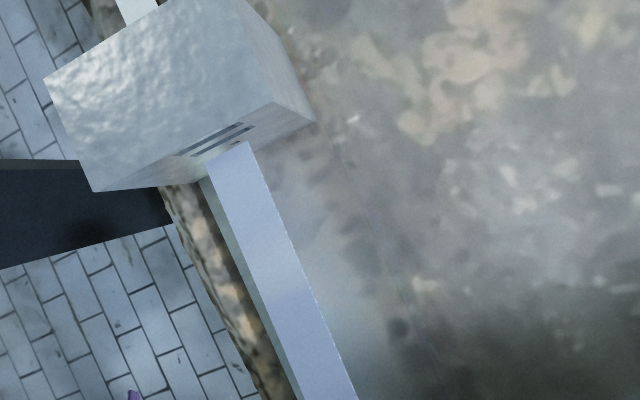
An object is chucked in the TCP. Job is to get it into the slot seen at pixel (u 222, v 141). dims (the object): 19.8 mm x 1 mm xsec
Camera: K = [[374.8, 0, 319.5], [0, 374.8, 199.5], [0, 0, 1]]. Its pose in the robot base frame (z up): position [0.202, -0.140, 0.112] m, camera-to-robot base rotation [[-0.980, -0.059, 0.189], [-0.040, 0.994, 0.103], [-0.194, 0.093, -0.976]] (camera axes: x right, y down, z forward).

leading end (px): (225, 152)
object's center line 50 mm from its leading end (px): (279, 277)
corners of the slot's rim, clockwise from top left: (193, 154), (246, 127), (251, 128), (200, 154)
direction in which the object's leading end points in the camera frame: [-0.39, -0.92, 0.00]
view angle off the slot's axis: 77 deg
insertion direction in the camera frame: [-0.40, -0.92, -0.01]
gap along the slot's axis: 5.6 mm
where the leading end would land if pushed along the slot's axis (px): (219, 138)
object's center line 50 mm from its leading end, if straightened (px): (280, 277)
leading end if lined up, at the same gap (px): (228, 154)
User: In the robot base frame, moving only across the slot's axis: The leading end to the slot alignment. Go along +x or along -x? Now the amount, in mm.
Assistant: +x, 1.9 mm
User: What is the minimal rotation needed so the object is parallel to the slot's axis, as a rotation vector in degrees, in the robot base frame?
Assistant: [-1, 0, 0]
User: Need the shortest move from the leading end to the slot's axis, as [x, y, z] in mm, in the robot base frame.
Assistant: [1.9, 0.9, -6.5]
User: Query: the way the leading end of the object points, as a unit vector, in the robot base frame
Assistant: [0.44, -0.90, -0.01]
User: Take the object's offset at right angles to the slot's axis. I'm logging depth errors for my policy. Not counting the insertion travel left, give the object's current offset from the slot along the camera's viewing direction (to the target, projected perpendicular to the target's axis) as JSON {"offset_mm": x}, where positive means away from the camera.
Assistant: {"offset_mm": -6.8}
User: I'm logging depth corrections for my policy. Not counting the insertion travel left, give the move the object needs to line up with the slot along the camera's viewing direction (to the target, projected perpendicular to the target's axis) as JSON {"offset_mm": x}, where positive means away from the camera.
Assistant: {"offset_mm": 6.8}
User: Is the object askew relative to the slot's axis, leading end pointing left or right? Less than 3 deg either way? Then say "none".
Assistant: none
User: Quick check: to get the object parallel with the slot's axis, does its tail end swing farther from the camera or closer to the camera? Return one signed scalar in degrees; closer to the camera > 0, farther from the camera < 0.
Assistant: -1
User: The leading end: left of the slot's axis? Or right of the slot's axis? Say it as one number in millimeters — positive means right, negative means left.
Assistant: -0.6
